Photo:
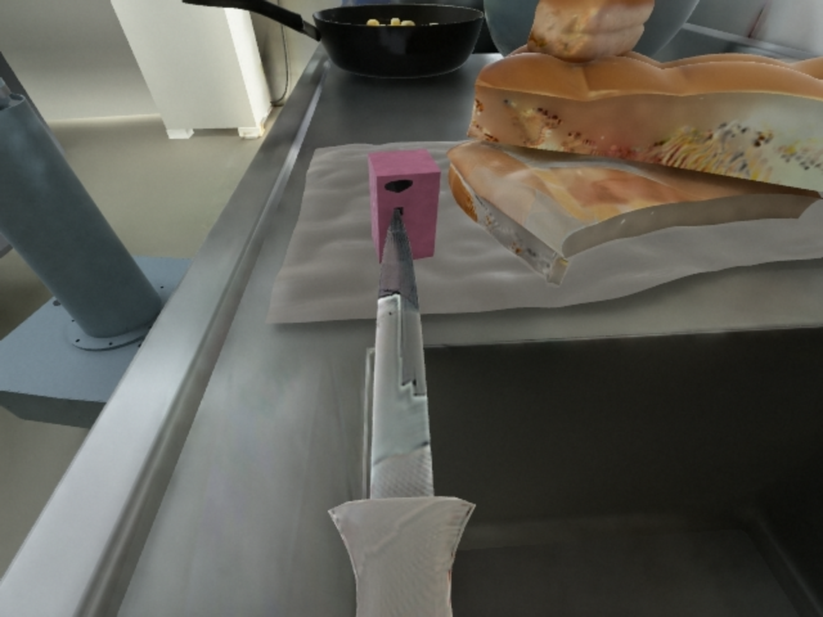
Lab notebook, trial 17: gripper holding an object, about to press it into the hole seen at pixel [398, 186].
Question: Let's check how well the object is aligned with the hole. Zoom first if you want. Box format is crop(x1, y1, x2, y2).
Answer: crop(310, 150, 440, 280)
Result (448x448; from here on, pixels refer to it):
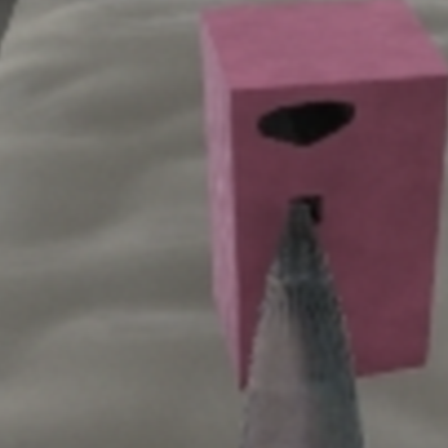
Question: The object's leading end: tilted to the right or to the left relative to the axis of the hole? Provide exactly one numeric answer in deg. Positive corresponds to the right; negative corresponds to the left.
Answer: 12
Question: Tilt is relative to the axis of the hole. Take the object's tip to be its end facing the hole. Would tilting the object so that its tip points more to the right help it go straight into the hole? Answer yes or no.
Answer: no
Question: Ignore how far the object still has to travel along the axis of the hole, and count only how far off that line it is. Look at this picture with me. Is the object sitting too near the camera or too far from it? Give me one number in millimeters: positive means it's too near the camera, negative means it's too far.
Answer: -2 mm
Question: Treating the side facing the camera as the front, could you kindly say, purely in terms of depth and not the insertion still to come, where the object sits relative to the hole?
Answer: Behind it
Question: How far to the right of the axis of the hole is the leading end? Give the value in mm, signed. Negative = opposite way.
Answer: -6
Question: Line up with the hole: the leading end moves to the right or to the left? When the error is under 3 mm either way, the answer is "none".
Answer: right
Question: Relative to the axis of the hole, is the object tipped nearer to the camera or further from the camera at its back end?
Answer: further
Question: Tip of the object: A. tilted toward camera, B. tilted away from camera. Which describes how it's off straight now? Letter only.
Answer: A
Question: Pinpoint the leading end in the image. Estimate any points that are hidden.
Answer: [298, 206]
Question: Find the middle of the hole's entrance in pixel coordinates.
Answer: [306, 124]
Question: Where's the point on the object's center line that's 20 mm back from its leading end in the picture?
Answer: [300, 291]
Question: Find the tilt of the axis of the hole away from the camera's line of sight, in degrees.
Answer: 28
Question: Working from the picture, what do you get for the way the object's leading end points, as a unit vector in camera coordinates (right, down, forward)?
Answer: [-0.04, -0.78, 0.63]
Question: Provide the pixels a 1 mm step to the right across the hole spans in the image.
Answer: 6.2
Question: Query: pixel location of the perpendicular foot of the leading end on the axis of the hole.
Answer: [330, 179]
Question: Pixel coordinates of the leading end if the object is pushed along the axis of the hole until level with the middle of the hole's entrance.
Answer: [276, 150]
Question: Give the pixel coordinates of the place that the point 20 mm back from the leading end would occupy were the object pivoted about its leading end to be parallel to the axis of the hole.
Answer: [325, 276]
